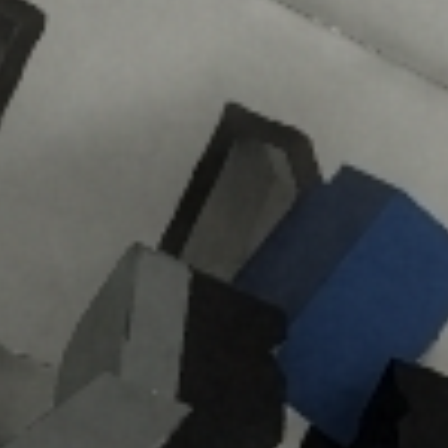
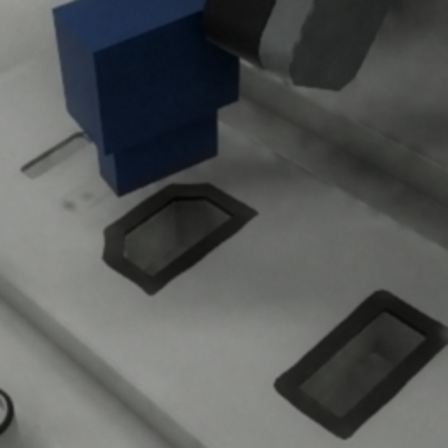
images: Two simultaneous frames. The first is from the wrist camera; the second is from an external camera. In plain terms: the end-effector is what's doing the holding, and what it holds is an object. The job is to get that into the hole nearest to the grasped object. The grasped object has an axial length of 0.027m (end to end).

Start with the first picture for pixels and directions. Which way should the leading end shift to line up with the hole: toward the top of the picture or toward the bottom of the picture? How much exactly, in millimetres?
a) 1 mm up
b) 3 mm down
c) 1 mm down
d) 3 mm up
d
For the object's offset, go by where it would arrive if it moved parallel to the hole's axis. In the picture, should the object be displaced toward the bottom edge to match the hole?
No
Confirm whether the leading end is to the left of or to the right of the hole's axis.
right
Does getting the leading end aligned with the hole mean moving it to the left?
yes
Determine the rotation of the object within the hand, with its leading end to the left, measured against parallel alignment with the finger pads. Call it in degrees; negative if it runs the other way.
0
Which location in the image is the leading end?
(293, 258)
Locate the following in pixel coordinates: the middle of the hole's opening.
(242, 218)
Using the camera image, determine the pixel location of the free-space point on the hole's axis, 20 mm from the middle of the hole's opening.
(284, 254)
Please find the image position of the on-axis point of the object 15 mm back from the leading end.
(333, 290)
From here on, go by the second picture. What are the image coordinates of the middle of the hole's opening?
(171, 229)
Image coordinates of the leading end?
(155, 161)
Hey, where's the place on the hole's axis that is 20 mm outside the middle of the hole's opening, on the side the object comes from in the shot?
(168, 128)
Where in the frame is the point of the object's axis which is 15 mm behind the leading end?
(150, 78)
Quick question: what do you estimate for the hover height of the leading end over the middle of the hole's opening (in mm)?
11
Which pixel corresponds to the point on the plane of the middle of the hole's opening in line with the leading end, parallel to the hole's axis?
(158, 214)
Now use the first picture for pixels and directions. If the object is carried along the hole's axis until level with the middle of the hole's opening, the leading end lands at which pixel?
(269, 238)
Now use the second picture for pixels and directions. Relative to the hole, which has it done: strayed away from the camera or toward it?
away
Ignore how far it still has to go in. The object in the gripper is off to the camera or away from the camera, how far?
Away from the camera, 4 mm.
